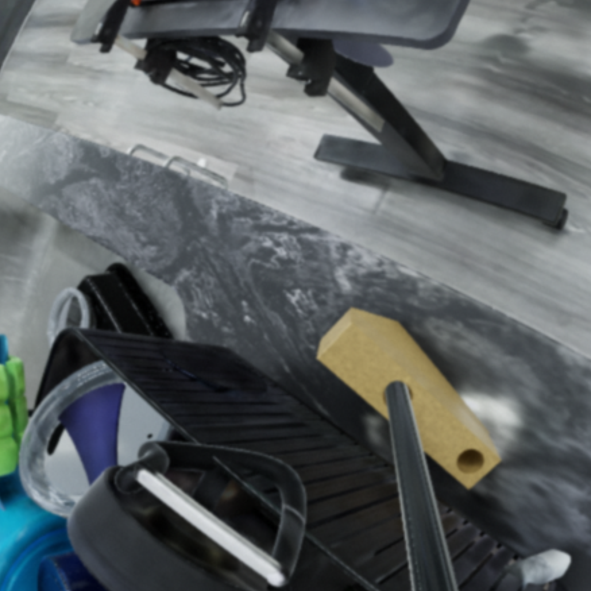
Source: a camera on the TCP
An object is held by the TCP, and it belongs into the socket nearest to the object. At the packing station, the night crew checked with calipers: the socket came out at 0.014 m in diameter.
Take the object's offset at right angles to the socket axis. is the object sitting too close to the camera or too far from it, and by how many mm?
too close to the camera, 6.9 mm

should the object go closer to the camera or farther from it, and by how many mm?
farther from the camera, 6.9 mm

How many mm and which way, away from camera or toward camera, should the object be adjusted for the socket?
6.9 mm away from the camera.
